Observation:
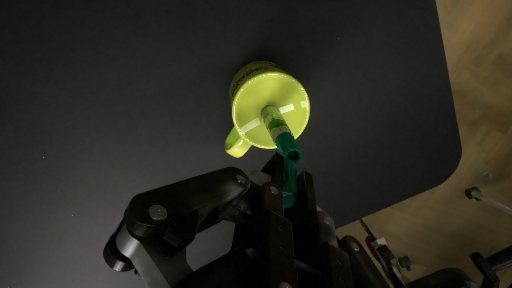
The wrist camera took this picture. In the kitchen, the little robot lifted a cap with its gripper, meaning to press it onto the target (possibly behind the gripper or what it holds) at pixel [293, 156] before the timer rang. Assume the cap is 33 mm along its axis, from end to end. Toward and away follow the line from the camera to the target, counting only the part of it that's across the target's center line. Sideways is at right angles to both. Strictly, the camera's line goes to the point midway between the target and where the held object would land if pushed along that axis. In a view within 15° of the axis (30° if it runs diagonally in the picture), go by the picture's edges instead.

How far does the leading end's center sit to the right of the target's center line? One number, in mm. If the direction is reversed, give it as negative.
-9.4
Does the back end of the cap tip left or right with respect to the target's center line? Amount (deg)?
12° left
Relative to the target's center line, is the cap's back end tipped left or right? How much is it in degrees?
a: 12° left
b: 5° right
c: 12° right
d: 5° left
a
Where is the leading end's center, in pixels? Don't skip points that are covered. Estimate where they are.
(283, 168)
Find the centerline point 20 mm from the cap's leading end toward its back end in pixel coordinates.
(283, 186)
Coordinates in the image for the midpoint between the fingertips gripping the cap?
(285, 175)
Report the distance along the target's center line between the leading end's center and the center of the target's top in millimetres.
13.2 mm
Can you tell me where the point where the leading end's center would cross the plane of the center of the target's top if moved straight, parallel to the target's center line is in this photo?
(280, 160)
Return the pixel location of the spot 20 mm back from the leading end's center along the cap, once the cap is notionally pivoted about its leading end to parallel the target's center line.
(289, 183)
